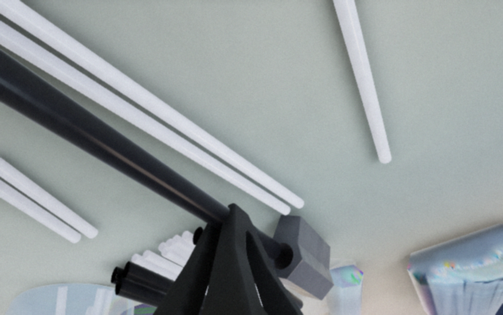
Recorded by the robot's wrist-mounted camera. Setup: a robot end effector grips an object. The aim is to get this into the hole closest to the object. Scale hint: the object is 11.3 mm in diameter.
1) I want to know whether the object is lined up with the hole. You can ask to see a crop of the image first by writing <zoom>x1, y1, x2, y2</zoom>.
<zoom>230, 200, 330, 300</zoom>
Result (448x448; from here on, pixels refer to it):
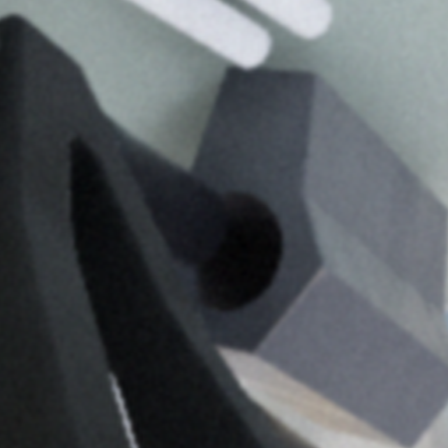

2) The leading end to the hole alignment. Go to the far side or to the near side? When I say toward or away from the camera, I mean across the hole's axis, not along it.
Near side

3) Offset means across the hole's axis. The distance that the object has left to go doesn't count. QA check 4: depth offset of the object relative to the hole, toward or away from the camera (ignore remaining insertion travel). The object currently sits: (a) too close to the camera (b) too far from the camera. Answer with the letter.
b

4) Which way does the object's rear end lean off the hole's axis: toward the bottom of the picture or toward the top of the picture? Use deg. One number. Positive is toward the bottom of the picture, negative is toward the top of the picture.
2
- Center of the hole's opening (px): [227, 250]
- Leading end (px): [190, 224]
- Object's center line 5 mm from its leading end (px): [172, 213]
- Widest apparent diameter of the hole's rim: 122 px
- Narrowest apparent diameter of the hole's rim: 104 px
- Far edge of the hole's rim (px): [185, 220]
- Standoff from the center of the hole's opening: 1.2 mm
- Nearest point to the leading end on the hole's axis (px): [223, 247]
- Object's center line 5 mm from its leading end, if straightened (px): [173, 212]
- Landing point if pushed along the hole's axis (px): [194, 227]
